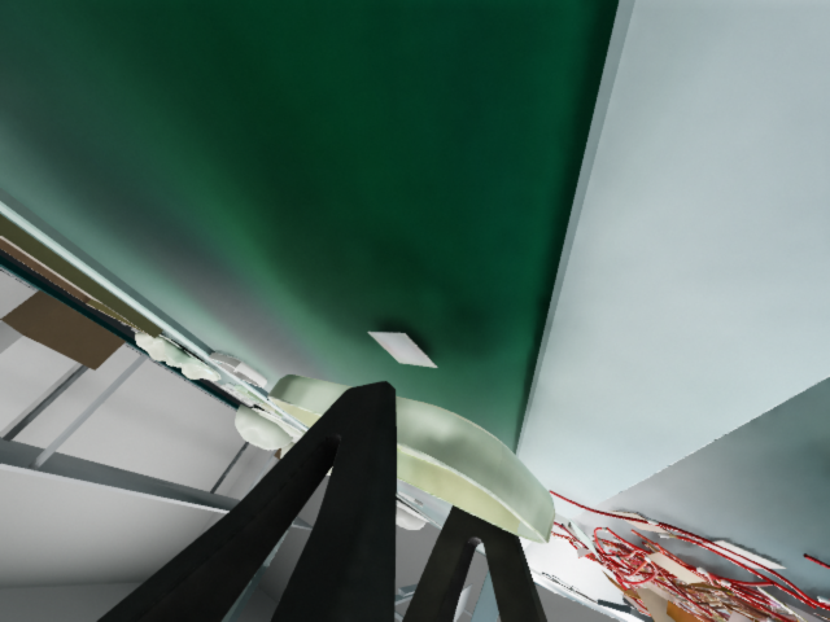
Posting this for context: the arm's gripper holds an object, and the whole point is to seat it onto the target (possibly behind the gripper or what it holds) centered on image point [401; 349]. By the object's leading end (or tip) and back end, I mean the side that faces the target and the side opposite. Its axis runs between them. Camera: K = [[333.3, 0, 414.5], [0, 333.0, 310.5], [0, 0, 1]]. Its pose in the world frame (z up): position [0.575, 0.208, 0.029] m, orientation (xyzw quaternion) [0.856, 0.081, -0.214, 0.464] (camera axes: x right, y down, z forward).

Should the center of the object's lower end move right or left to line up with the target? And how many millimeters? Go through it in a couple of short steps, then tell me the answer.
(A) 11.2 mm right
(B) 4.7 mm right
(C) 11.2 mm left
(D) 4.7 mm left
Leading end at (395,425), target at (401,349)
Gap along the axis ≈ 29.9 mm
Pushed straight on, it lands at (433,351)
Its miss has a component of 28.8 px right
Scale that way ≈ 2.57 px/mm
Offset = 28.8 / 2.57 = 11.2 mm
=> C
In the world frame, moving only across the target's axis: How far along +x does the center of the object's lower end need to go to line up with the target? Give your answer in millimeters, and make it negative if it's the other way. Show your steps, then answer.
Move right ≈ -11.2 mm, along [0.96, -0.26, 0.00]
Move farther from the camera ≈ 13.8 mm, along [-0.26, -0.96, 0.00]
x: -11.2 × 0.96 + 13.8 × -0.26 = -14.3 mm
=> -14.3
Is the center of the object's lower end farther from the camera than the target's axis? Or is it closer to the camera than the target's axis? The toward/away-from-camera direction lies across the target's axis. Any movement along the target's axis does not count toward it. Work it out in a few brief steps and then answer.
Leading end at (395,425), target at (401,349)
Gap along the axis ≈ 29.9 mm
Pushed straight on, it lands at (433,351)
Its miss has a component of 13.8 px closer to the camera
Scale that way ≈ 1.0 px/mm
Offset = 13.8 / 1.0 = 13.8 mm
=> Closer
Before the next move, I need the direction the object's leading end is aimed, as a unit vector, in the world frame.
[0.01, -0.01, -1.00]
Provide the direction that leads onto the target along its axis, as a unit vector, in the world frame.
[0.00, 0.00, -1.00]
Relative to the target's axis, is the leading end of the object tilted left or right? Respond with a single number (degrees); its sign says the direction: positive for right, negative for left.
1
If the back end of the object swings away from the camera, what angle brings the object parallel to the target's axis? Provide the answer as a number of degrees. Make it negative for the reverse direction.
1
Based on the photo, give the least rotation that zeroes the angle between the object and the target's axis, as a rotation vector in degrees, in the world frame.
[1, 1, 0]
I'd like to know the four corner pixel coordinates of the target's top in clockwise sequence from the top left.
(367,332), (404,332), (437,367), (399,363)
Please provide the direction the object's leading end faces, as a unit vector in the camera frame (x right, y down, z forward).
[0.45, -0.75, 0.48]
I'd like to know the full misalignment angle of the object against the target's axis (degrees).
1
